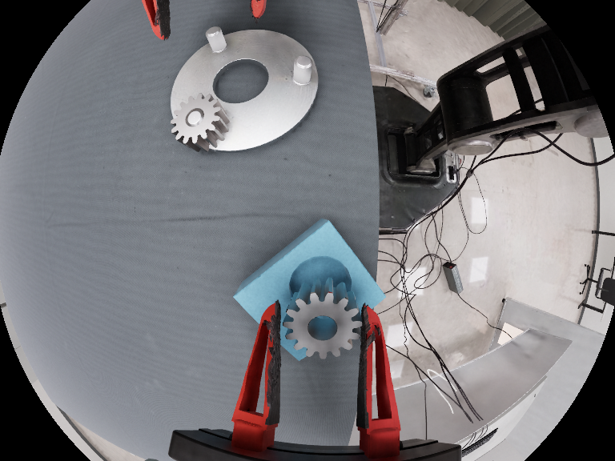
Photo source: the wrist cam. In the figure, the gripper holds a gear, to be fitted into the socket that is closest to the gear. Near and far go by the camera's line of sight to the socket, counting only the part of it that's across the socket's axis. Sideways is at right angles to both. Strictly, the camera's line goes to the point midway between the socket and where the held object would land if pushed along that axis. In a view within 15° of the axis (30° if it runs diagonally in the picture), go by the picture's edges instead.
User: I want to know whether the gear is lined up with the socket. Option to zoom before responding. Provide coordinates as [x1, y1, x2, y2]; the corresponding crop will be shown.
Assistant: [270, 200, 430, 360]
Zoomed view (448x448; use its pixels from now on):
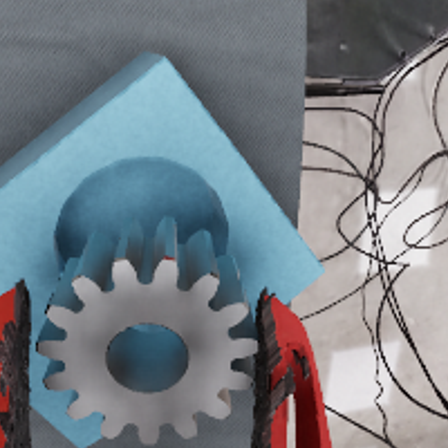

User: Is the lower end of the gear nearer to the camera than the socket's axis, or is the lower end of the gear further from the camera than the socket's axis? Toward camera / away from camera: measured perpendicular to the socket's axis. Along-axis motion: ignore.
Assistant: further

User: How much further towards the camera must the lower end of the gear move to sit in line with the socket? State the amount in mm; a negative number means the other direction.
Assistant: +8

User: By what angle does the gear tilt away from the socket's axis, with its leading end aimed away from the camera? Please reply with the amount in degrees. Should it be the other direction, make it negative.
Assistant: +4

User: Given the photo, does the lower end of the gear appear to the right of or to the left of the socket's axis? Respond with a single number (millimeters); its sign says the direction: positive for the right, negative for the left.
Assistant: -3
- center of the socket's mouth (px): (142, 242)
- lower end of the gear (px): (151, 303)
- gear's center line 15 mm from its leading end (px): (149, 333)
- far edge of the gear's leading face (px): (179, 377)
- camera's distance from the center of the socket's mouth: 15.3 cm
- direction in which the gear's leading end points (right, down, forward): [0.10, -0.08, 0.99]
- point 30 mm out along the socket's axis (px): (164, 292)
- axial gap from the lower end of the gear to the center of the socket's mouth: 18 mm
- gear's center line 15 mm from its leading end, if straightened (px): (162, 334)
